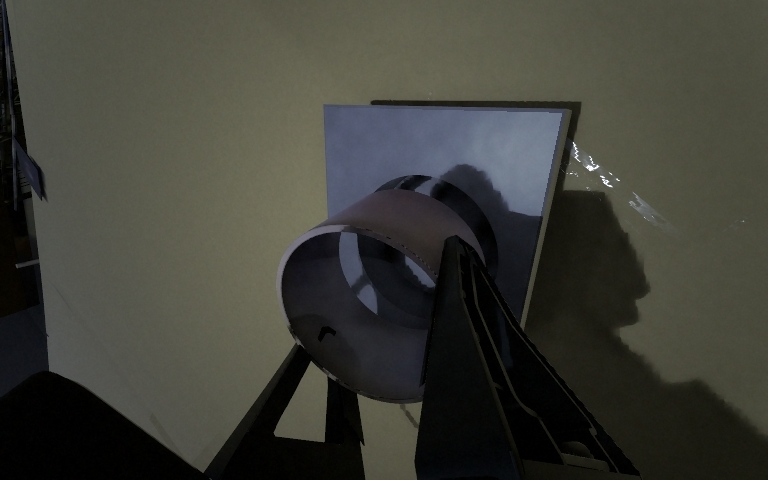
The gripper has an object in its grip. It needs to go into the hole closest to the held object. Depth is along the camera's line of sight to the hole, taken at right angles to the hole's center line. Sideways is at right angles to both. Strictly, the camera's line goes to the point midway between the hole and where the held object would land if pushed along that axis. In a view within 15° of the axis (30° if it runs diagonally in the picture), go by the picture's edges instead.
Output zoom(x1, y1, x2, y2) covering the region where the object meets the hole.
zoom(240, 100, 550, 410)
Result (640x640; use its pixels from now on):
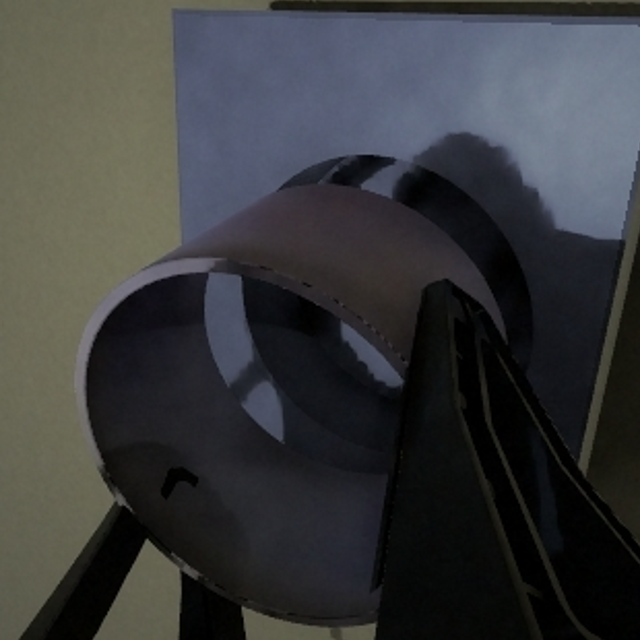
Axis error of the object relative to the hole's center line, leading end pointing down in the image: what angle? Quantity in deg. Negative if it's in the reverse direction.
-7
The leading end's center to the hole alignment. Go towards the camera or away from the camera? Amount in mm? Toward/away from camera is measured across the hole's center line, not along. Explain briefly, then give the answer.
Leading end at (338, 344), hole at (370, 313)
Gap along the axis ≈ 14.4 mm
Pushed straight in, it lands at (363, 324)
Its miss has a component of 13.1 px away from the camera
Scale that way ≈ 3.18 px/mm
Offset = 13.1 / 3.18 = 4.1 mm
=> 4.1 mm towards
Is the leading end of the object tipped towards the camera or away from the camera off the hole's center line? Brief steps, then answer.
Leading end at (338, 344)
30 mm back along its center line: (287, 409)
If it were straight, that would be at (273, 397)
The difference has a component of 2.9 px towards the camera
At about 3.46 px/mm, that's 2.9 / 3.46 = 0.8 mm
Its tail end leans asin(0.8 / 30) = 2° that way, so its leading end points away from the camera
=> Away
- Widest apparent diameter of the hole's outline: 319 px
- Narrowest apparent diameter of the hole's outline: 270 px
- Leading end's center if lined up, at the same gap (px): (346, 333)
